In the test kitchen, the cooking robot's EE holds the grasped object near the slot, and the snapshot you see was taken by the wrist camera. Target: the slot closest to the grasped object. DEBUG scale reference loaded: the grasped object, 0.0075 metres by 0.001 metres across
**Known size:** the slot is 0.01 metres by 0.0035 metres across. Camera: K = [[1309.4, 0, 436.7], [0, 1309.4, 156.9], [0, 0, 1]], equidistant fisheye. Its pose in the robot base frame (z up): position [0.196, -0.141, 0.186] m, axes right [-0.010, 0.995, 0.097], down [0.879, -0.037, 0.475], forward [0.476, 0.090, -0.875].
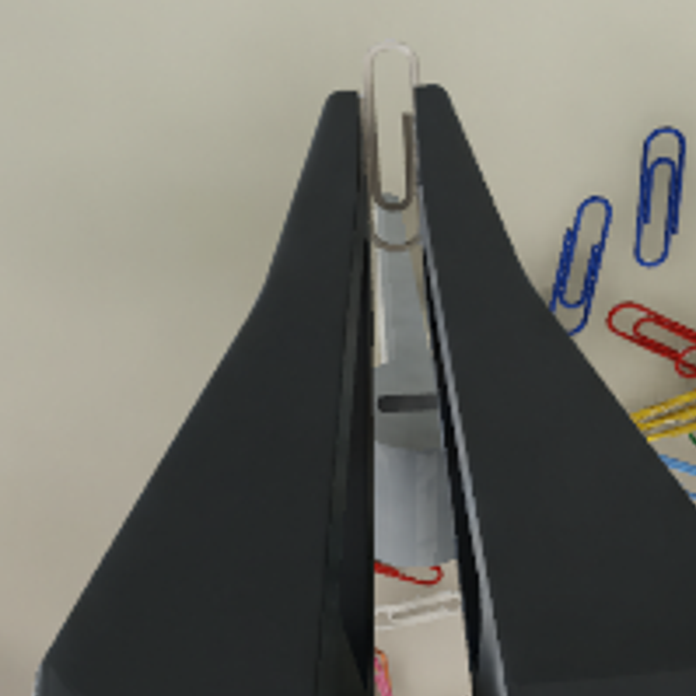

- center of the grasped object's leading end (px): [397, 252]
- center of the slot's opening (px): [415, 402]
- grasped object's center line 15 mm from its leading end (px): [390, 140]
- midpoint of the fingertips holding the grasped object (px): [387, 117]
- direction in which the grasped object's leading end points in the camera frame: [0.04, 0.88, 0.47]
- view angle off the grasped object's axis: 58°

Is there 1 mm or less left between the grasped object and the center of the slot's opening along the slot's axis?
no
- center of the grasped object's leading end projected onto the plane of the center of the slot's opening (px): [399, 403]
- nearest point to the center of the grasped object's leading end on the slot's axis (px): [415, 251]

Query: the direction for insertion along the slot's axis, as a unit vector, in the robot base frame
[1.00, 0.00, 0.00]

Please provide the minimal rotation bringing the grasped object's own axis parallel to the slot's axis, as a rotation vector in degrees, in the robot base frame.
[0, 1, -3]

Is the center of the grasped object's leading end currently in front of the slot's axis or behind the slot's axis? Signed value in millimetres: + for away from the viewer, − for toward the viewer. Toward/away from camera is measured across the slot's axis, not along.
0

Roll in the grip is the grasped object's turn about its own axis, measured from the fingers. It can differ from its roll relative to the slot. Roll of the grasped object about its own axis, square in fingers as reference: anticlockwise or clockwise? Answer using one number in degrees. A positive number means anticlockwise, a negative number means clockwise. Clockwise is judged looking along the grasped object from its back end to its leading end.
-1

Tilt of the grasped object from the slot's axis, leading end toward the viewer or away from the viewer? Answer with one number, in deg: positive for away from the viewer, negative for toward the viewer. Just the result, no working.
0

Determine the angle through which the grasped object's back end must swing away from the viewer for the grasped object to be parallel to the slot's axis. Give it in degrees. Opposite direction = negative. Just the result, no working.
0

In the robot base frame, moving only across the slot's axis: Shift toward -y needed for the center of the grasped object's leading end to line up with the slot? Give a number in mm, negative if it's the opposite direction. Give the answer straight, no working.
-2
